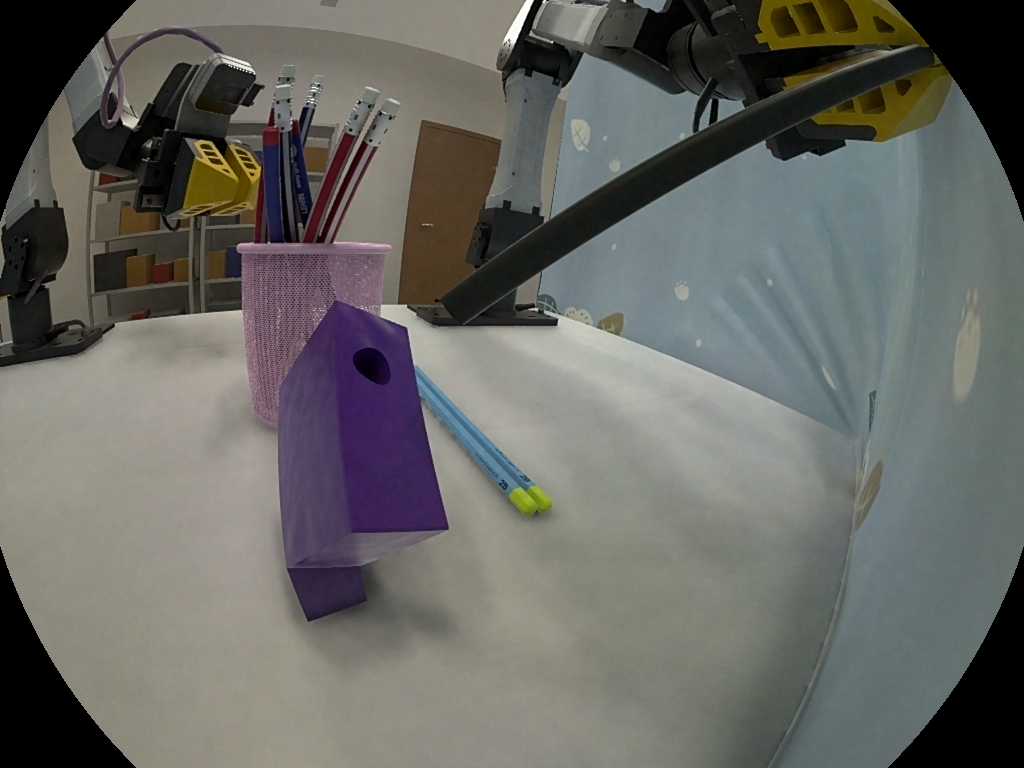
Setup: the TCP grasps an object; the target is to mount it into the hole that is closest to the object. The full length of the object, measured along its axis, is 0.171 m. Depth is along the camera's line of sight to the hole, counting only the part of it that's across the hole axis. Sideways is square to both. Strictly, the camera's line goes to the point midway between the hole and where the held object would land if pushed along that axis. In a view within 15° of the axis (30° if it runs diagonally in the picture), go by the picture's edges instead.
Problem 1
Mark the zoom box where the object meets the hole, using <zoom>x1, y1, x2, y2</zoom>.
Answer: <zoom>340, 190, 650, 500</zoom>
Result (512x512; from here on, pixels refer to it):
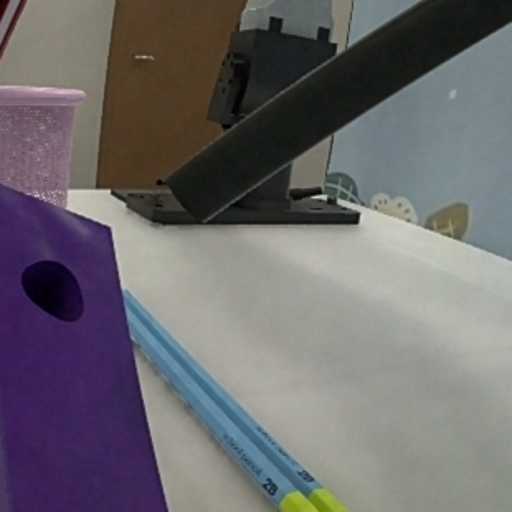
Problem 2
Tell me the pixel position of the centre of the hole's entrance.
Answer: (54, 289)
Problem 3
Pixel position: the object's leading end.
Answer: (187, 196)
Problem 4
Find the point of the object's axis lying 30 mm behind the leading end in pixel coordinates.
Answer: (402, 49)
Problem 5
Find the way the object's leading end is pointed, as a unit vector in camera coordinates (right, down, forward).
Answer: [-0.81, 0.48, 0.34]
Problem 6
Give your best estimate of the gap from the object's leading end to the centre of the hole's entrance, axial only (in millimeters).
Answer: 22 mm
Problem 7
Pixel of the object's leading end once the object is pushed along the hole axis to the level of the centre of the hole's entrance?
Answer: (83, 297)
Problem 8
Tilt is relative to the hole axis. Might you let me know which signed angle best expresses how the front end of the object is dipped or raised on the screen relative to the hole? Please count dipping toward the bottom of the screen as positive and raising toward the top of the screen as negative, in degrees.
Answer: -6°
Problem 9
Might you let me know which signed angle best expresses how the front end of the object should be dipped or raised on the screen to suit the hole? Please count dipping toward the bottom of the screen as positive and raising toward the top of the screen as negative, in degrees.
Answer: +6°
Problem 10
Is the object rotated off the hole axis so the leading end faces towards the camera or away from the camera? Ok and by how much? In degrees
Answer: Towards, 5°
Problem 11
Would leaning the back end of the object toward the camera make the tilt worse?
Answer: No
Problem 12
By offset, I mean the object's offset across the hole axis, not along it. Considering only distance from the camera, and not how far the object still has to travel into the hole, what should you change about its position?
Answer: Move it closer to the camera
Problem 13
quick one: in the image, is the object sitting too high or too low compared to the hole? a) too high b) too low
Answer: b
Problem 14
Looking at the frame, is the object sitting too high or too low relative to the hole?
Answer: Too low
